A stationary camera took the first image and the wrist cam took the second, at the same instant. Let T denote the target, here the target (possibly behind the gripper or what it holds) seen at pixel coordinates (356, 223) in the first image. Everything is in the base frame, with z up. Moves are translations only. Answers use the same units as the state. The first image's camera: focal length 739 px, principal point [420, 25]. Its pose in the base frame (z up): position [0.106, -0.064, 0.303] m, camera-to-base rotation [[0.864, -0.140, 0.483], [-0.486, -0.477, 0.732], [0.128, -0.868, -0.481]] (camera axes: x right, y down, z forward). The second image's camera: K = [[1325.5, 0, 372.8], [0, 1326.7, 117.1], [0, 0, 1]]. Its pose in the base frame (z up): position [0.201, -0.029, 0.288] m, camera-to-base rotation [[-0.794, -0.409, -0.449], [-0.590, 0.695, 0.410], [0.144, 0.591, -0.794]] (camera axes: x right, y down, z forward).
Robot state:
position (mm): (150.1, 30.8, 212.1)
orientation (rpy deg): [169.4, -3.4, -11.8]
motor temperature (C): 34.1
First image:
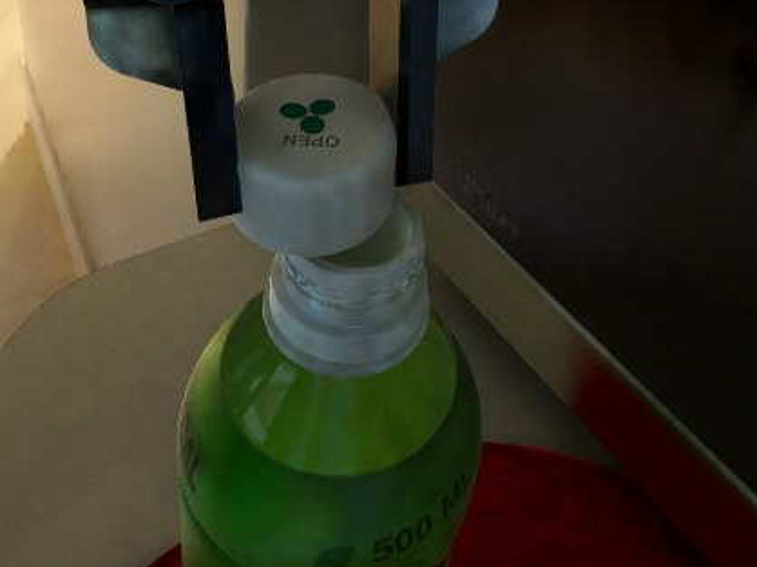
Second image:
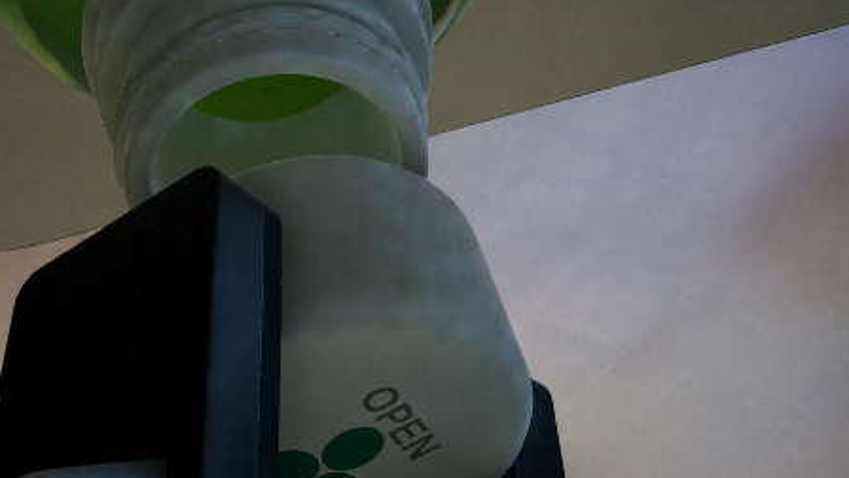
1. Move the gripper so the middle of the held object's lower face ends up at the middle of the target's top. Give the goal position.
(156.5, 24.4, 208.5)
